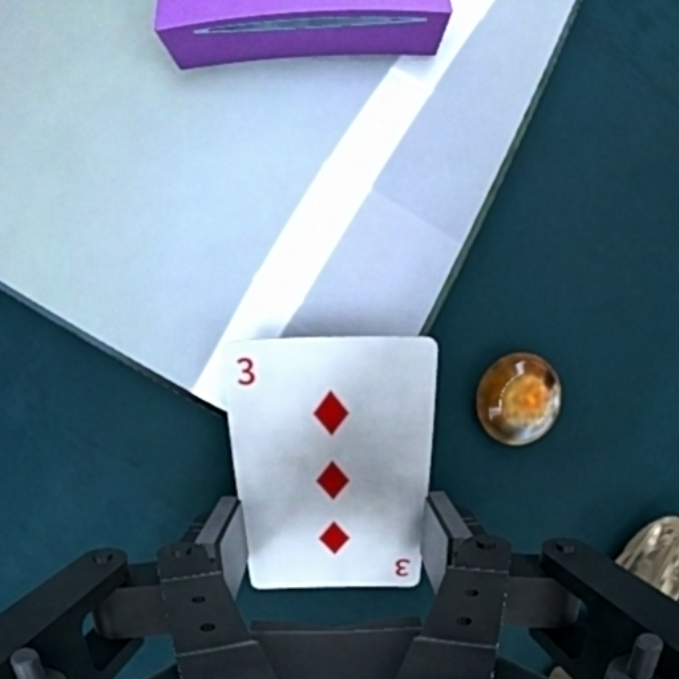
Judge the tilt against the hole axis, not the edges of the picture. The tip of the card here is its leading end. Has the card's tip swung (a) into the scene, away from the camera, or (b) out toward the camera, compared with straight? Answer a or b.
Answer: b
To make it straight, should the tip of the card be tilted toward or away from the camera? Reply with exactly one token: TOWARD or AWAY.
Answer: AWAY
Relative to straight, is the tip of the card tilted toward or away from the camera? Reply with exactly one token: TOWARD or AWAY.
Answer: TOWARD
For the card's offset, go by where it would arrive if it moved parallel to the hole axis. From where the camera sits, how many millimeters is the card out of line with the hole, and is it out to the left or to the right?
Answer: 2.0 mm, to the right
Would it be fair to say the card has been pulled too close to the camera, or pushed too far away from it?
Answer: pushed
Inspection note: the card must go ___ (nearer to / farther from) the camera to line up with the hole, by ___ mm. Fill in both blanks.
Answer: Nearer to, 1.5 mm
